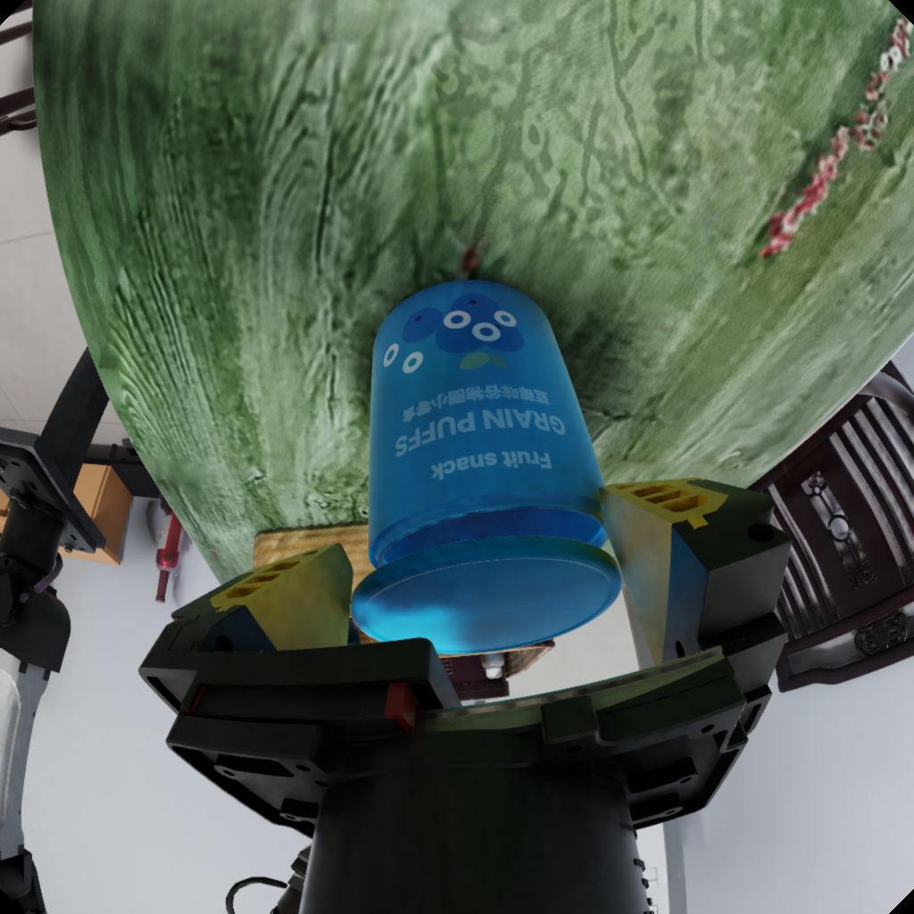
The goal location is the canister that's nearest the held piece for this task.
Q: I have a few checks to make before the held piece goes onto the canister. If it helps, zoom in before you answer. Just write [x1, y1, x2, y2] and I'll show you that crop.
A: [180, 320, 670, 810]
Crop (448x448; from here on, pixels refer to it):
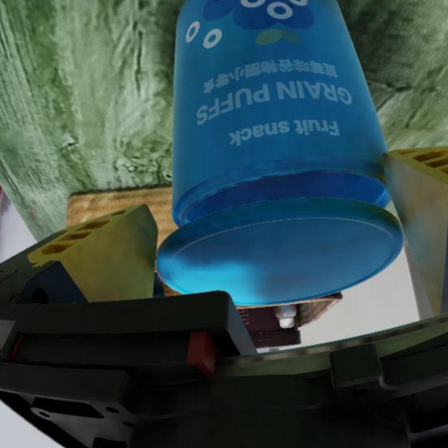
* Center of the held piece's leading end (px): (281, 260)
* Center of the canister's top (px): (287, 219)
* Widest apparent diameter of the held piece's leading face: 247 px
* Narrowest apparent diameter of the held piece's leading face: 96 px
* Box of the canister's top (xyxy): [180, 170, 391, 249]
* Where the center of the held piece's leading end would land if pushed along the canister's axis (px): (276, 222)
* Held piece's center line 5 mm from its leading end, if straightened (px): (282, 271)

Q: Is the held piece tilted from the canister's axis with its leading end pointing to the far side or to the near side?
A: Far side

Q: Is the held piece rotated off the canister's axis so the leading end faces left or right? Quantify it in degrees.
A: 0°

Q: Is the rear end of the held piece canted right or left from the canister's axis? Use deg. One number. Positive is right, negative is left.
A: 0

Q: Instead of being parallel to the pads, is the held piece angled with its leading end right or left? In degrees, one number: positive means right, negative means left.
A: 1

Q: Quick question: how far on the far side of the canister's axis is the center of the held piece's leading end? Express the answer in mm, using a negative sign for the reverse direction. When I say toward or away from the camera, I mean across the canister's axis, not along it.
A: 1.7
